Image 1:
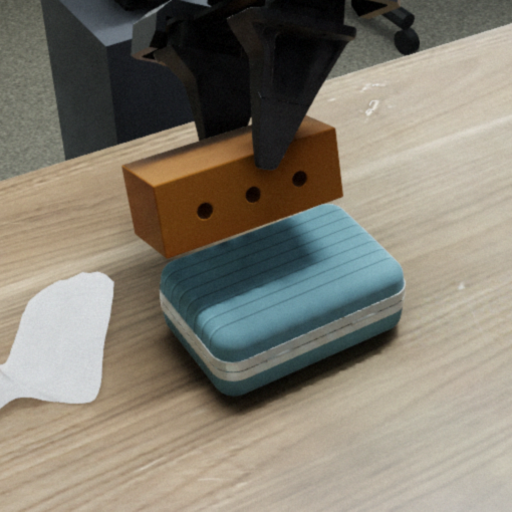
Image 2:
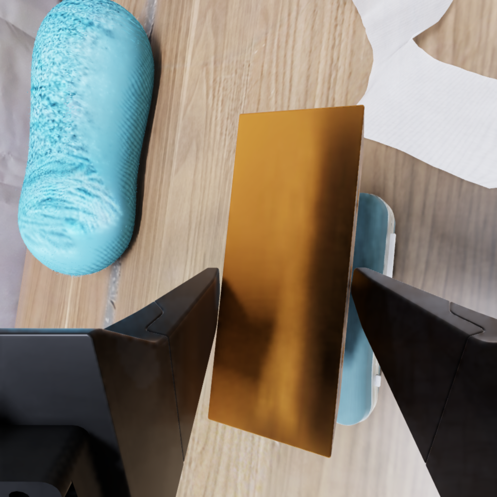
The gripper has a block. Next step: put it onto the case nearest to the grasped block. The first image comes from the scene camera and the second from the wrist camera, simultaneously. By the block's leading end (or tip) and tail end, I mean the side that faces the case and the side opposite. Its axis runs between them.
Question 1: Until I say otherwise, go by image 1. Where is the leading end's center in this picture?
[240, 215]
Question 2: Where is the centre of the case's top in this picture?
[281, 265]
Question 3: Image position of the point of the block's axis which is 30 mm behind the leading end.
[231, 162]
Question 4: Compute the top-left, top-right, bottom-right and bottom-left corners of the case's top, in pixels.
[163, 263], [331, 200], [401, 267], [224, 340]
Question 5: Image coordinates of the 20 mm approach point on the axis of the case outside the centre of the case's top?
[281, 236]
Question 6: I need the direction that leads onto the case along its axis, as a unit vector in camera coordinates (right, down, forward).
[0.03, 0.79, 0.62]
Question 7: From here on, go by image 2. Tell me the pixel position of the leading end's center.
[303, 270]
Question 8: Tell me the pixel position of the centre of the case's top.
[295, 296]
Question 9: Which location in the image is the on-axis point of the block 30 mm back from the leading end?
[287, 271]
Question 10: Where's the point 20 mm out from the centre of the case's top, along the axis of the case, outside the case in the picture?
[276, 297]
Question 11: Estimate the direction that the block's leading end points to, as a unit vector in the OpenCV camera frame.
[0.35, 0.05, 0.94]
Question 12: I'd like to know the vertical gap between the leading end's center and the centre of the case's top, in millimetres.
28.6 mm
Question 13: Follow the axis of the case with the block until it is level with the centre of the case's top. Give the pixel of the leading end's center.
[327, 272]
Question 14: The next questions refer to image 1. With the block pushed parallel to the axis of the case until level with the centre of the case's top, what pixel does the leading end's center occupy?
[241, 257]
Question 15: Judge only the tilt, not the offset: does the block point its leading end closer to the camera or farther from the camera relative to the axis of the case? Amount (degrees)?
closer, 14 degrees
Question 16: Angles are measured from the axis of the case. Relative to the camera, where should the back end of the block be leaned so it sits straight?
Toward the camera
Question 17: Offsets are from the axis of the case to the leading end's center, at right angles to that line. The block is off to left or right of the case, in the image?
Left
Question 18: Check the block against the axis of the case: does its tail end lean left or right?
left
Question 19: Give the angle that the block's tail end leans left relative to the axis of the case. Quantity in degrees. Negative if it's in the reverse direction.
6
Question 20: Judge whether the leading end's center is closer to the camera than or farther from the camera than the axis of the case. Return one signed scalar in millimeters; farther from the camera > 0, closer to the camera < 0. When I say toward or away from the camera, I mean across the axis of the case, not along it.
7.3
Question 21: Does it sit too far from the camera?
Yes.
